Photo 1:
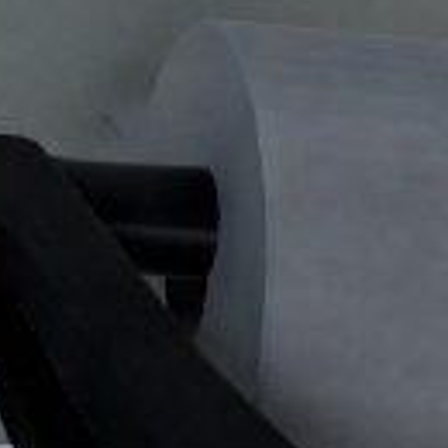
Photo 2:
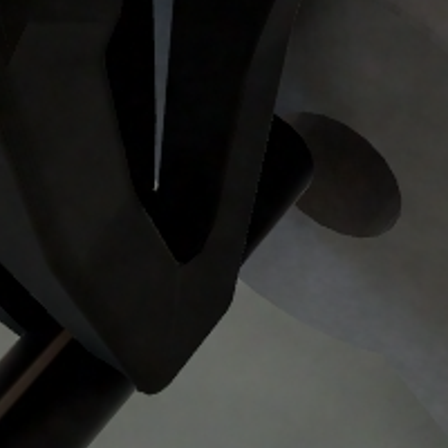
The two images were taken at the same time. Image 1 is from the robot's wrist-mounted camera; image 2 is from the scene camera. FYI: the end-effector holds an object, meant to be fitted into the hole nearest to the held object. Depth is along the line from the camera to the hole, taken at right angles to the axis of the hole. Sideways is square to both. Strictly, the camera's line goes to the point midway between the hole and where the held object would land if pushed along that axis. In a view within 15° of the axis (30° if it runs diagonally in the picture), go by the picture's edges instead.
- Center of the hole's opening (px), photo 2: (332, 176)

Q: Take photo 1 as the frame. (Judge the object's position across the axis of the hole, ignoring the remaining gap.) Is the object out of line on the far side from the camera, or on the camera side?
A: On the camera side, 6 mm.
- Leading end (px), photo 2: (266, 150)
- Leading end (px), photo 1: (202, 222)

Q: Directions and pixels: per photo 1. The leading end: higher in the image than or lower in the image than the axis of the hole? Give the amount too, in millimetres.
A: Higher, 5 mm

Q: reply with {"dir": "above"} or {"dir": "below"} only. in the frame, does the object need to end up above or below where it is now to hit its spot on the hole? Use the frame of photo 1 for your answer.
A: {"dir": "below"}
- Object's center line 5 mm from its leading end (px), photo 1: (154, 218)
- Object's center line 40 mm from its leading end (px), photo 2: (42, 406)
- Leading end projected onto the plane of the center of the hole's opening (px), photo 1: (204, 222)
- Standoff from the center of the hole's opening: 0 mm
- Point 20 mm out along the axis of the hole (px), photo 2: (229, 300)
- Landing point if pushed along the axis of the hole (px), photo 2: (268, 149)
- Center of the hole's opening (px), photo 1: (185, 265)

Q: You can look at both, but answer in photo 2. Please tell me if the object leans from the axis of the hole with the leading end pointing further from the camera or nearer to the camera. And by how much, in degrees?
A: Further, 1°
